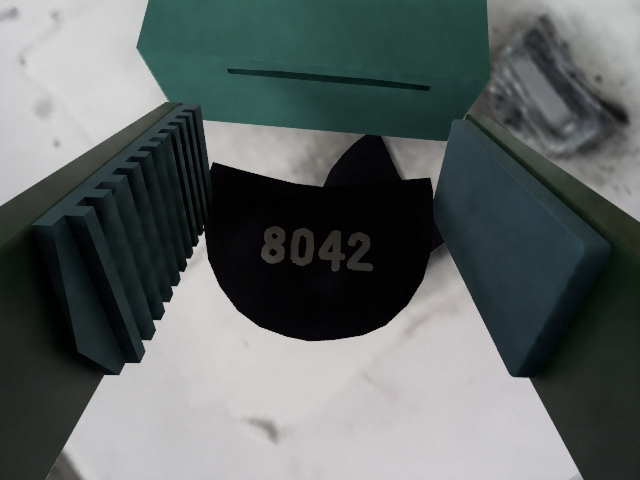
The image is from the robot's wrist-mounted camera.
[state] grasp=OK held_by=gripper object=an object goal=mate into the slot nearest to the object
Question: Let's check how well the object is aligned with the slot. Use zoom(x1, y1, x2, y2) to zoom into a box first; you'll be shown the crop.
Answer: zoom(130, 0, 510, 380)
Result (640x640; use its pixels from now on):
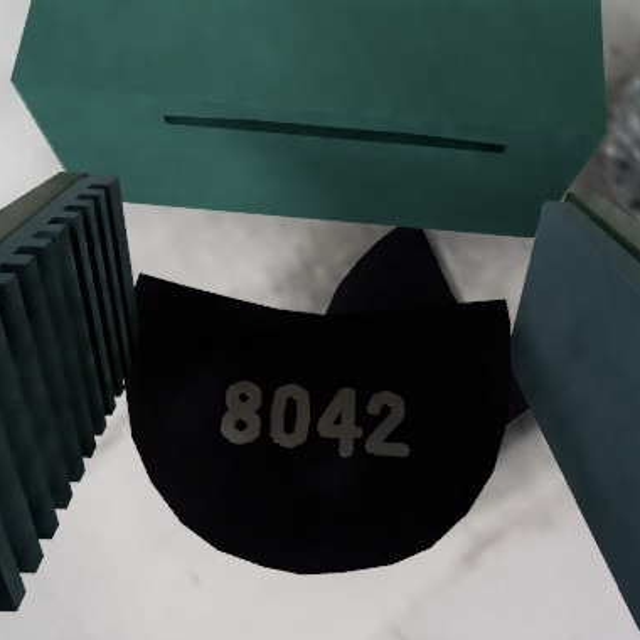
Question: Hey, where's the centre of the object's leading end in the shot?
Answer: (323, 284)
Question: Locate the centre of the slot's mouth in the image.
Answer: (335, 132)
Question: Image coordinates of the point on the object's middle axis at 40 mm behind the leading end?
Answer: (299, 573)
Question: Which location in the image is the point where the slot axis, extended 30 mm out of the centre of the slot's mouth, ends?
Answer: (319, 307)
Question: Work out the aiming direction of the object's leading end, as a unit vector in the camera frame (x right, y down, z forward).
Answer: [0.08, -0.96, 0.28]
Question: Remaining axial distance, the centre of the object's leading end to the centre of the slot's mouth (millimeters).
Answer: 27.3 mm
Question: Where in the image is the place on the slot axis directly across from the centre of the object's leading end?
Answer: (321, 290)
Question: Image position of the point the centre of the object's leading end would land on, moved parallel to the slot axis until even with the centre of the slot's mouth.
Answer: (338, 124)
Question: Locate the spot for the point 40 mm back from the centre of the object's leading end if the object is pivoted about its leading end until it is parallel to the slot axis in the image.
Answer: (297, 573)
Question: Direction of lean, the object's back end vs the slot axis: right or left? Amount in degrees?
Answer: 0 deg
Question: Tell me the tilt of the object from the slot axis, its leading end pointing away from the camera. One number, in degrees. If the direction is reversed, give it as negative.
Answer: +1
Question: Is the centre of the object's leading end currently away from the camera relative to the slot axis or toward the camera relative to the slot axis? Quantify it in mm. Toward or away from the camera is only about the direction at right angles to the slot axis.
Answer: toward, 1.9 mm
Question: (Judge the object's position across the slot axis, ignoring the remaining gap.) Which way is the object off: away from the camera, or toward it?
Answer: toward
